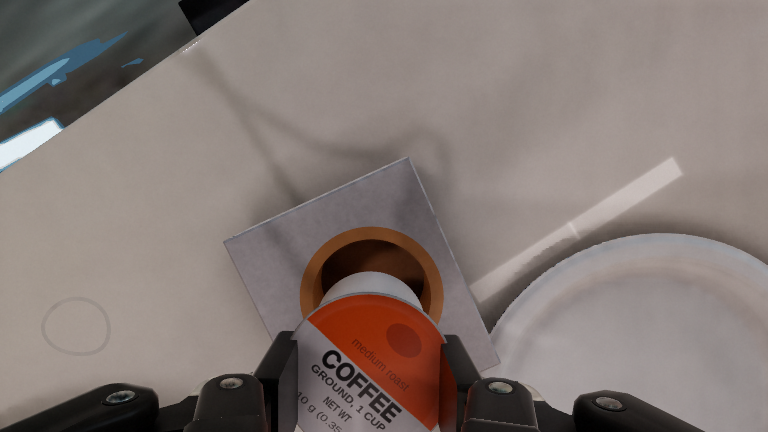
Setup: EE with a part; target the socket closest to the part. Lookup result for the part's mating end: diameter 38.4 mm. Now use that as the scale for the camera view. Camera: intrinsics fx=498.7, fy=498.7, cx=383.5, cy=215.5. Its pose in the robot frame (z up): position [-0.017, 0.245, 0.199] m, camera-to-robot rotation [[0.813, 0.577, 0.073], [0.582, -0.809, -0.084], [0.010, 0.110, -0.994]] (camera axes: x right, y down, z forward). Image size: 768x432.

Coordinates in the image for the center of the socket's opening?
(371, 297)

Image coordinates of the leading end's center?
(370, 324)

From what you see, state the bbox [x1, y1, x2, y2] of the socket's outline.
[312, 239, 430, 354]

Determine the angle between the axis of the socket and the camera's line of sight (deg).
16 degrees

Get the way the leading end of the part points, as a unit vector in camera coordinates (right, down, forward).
[-0.01, -0.09, 1.00]

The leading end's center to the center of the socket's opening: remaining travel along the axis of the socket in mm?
3.2 mm

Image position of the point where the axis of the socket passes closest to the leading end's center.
(371, 300)

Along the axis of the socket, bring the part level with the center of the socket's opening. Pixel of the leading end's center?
(370, 321)

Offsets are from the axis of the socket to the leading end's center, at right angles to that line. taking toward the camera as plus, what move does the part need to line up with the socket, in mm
+8.6 mm

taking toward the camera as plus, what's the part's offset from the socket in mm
-8.6 mm

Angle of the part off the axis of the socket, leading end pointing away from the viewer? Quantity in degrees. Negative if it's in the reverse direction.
1

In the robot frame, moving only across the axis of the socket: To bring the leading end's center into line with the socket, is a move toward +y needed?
Yes

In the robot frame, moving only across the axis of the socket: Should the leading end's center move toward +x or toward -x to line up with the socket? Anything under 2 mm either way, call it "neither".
-x

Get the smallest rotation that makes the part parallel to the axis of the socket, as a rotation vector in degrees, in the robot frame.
[1, 0, 0]

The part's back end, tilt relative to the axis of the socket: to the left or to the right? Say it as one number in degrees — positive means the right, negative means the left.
0

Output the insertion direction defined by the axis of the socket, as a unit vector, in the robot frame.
[0.00, 0.00, -1.00]
